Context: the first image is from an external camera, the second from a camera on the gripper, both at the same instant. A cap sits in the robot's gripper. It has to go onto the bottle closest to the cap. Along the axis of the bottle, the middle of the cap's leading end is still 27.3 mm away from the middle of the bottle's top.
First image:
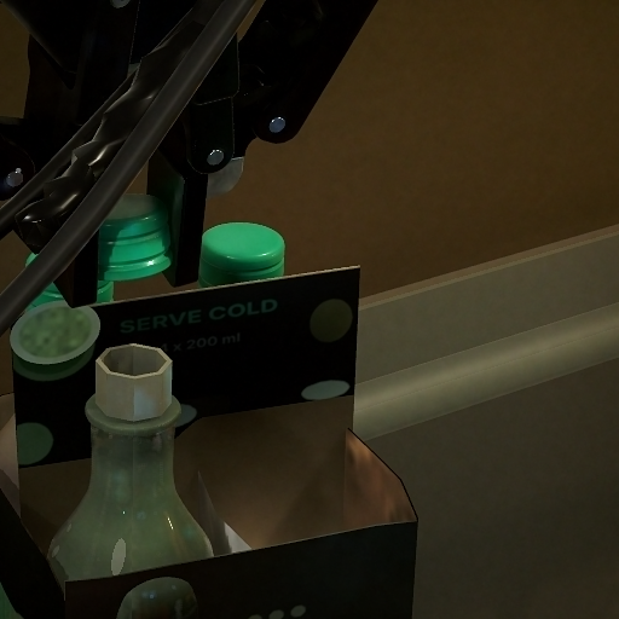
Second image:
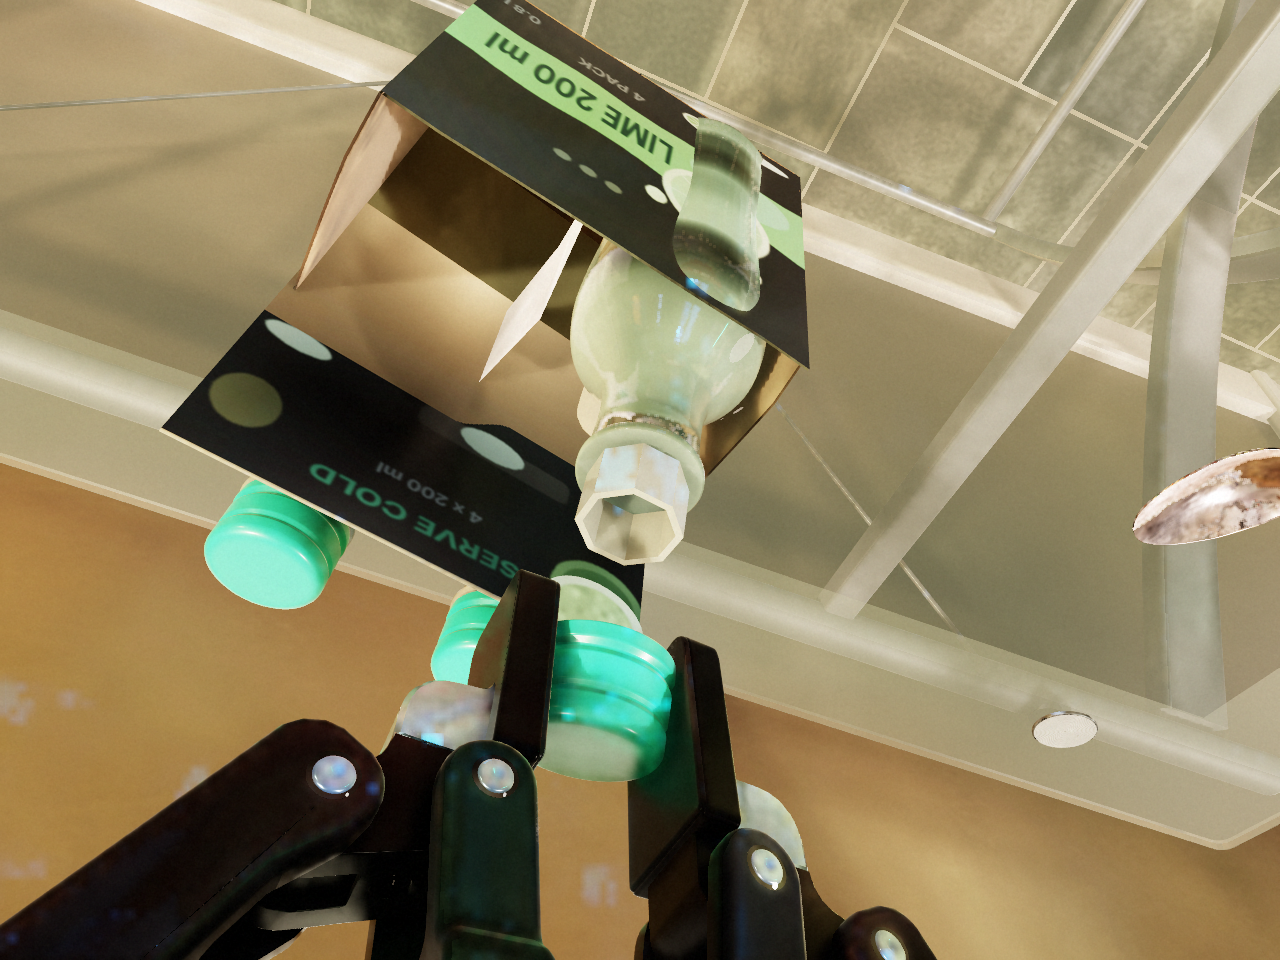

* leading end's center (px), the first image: (125, 265)
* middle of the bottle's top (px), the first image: (134, 360)
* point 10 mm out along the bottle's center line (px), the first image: (134, 328)
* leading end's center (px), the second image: (600, 658)
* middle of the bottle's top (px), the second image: (629, 528)
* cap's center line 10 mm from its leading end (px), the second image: (589, 713)
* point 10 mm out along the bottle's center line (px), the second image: (621, 566)
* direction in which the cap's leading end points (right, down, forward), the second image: [0.15, -0.76, 0.63]
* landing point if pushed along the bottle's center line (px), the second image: (624, 544)
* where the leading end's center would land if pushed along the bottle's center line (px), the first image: (123, 354)

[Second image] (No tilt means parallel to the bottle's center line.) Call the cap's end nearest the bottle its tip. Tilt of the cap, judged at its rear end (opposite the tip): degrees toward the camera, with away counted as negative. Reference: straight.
-9.0°

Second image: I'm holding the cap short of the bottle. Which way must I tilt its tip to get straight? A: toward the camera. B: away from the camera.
B

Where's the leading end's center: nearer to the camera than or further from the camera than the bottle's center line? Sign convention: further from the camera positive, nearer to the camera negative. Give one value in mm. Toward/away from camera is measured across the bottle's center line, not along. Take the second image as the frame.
4

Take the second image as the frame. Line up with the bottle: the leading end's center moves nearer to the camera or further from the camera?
nearer

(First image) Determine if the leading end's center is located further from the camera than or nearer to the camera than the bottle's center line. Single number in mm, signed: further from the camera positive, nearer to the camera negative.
3

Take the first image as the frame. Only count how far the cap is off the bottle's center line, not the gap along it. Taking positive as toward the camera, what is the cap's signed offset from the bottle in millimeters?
-3 mm
